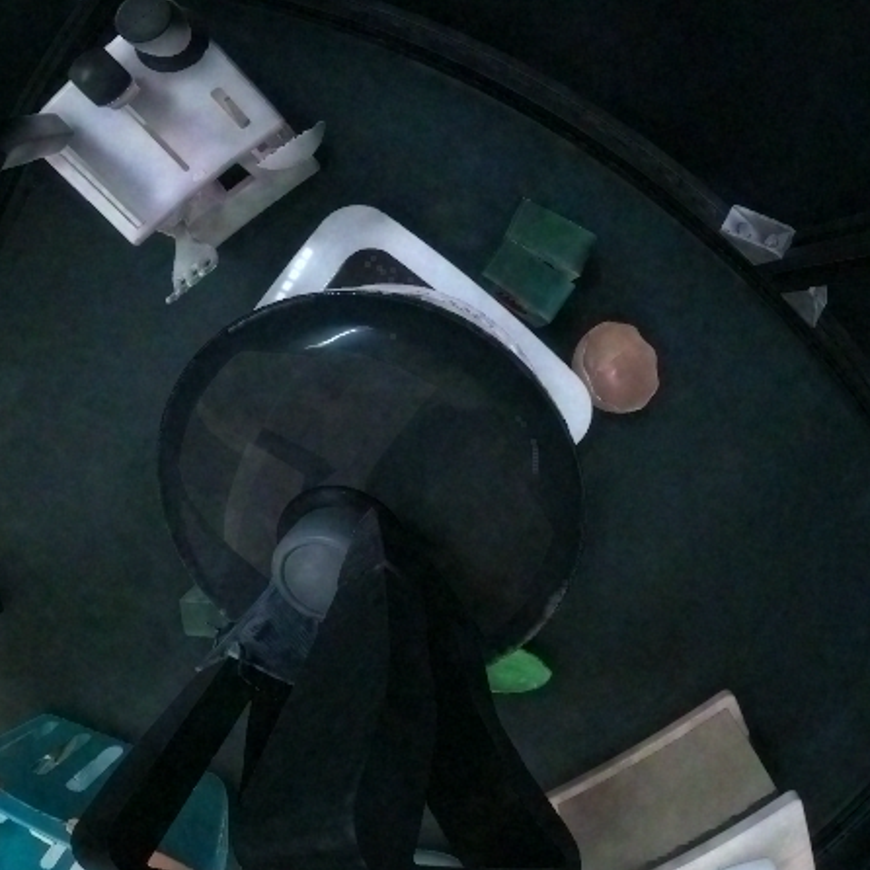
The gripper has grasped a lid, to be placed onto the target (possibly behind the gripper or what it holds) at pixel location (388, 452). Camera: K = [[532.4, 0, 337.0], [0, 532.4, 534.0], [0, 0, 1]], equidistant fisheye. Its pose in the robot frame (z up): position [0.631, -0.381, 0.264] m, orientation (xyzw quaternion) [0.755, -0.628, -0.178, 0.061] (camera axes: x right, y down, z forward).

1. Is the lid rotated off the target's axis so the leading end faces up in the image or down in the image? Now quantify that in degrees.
Up, 14°
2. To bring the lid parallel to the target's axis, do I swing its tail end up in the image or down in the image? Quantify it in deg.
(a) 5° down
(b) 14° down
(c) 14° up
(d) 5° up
c
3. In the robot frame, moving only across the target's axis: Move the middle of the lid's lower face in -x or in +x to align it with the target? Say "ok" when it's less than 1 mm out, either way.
+x
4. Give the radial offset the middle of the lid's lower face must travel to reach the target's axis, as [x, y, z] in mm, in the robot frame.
[9.1, -1.5, 0.0]
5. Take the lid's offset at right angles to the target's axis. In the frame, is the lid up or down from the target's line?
It's down from the line in the frame.
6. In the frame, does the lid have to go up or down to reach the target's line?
It has to go up in the frame.
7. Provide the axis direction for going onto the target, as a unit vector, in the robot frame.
[0.00, 0.00, -1.00]
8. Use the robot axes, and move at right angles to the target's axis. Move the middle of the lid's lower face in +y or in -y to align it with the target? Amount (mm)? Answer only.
-y, 1.5 mm
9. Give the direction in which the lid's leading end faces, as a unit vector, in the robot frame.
[0.25, -0.07, -0.97]
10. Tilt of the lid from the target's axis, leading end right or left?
Right
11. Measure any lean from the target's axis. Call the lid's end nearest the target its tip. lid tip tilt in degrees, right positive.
6
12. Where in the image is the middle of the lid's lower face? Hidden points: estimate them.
(357, 515)
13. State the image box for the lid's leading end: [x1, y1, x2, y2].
[167, 289, 585, 672]
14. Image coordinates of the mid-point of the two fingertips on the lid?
(332, 551)
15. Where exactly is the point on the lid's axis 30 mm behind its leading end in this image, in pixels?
(322, 583)
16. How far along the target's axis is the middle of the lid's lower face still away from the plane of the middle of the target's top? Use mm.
Can't tell exactly from nearly end-on: probably 44 to 63 mm. A side view would help.
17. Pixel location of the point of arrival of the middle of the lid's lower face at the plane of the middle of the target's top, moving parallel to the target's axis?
(379, 476)
